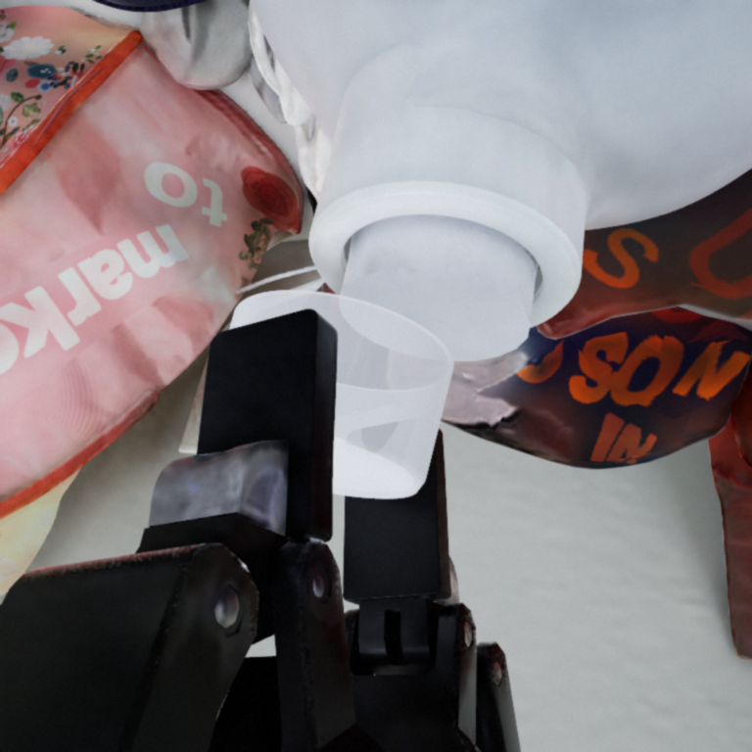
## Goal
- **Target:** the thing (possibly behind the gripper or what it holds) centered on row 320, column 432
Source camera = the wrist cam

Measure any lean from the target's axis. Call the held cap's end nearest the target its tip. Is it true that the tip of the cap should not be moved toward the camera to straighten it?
Yes
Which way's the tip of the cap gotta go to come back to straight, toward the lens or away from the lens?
Away
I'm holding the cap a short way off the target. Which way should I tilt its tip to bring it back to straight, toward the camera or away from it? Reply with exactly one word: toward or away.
away
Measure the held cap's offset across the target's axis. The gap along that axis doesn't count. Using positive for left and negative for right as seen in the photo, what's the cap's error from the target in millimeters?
+17 mm
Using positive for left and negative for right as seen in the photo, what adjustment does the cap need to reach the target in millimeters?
-17 mm
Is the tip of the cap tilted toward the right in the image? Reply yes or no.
yes
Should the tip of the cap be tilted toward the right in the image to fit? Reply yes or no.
no
